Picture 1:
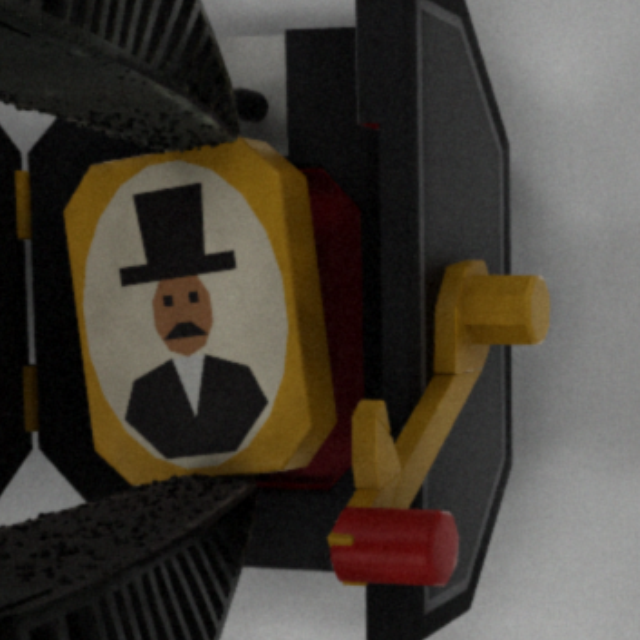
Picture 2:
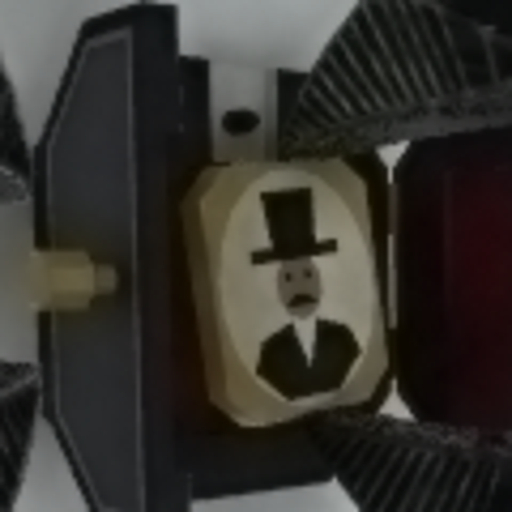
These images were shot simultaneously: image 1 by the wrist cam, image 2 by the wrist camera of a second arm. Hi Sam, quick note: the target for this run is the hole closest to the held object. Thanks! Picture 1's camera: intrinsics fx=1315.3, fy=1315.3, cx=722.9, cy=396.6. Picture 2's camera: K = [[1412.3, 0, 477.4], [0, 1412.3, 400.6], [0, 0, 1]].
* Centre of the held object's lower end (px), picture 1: [214, 315]
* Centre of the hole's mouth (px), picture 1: [242, 329]
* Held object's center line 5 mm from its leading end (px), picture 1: [192, 315]
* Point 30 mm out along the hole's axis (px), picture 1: [117, 336]
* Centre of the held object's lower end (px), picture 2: [278, 289]
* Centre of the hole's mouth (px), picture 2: [250, 301]
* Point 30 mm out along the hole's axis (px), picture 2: [353, 301]
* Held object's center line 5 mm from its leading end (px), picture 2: [293, 288]
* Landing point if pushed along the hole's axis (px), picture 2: [252, 289]
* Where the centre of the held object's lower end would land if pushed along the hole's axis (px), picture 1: [244, 314]
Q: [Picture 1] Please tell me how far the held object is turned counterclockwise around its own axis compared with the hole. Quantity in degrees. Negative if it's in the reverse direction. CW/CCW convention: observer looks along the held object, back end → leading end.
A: 8
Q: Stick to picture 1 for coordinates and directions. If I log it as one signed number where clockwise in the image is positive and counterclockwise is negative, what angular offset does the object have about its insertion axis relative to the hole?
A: -8°
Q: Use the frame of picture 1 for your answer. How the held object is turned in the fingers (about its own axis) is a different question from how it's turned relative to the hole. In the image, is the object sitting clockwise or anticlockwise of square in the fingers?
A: anticlockwise
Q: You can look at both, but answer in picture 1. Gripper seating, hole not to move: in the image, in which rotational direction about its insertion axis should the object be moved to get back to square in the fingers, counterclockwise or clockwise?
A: Clockwise
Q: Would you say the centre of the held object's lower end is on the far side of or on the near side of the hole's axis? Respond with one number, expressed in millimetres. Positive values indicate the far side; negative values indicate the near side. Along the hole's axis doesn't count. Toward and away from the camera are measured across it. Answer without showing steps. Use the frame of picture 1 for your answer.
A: -0.5
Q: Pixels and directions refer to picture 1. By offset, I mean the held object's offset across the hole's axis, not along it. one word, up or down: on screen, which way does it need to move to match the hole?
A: down
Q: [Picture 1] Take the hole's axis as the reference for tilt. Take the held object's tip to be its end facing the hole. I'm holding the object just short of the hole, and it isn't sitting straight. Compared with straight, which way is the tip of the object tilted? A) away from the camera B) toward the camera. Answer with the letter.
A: B
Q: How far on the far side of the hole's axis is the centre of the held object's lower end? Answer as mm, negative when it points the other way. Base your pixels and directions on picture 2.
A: 0.4
